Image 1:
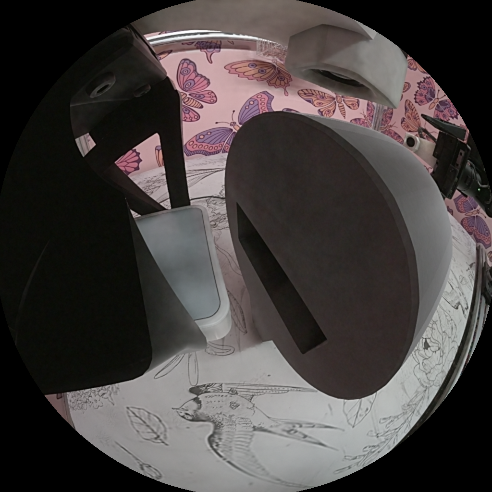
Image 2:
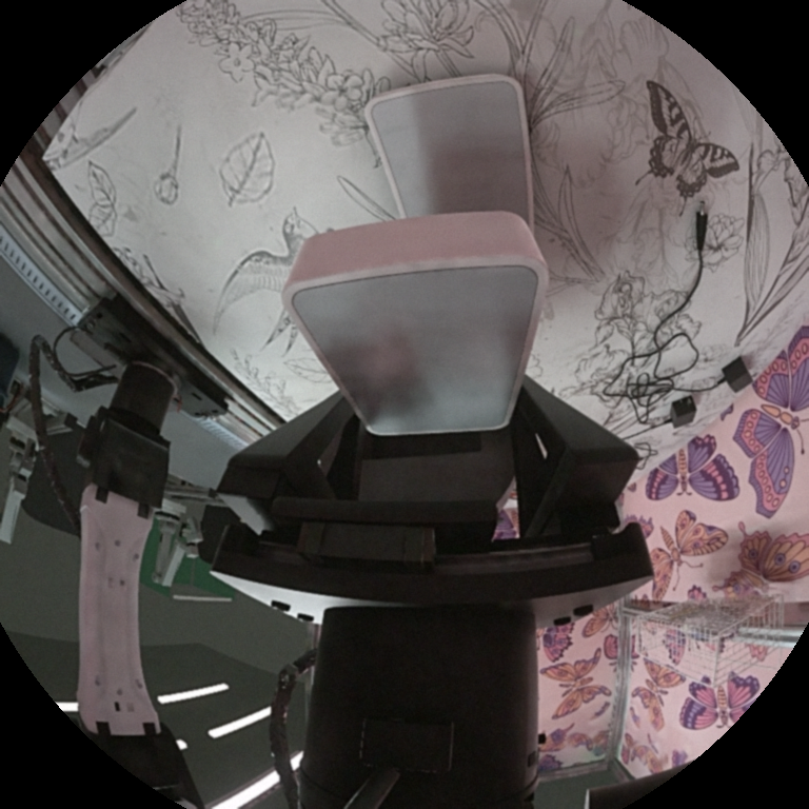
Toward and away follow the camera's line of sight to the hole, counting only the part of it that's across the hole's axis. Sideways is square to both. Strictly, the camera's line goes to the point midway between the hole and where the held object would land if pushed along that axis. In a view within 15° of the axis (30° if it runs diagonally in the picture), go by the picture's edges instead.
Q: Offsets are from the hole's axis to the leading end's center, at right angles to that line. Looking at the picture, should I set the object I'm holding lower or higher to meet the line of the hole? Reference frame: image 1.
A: lower

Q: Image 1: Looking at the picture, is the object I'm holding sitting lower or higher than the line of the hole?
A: higher

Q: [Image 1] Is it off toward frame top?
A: Yes

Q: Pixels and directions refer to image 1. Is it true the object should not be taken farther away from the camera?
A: Yes

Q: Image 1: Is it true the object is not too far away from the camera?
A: No

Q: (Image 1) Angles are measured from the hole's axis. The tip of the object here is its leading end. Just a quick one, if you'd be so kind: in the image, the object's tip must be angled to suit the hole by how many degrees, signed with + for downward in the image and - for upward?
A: -7°

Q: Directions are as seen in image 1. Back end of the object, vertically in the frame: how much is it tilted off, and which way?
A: 7°, up
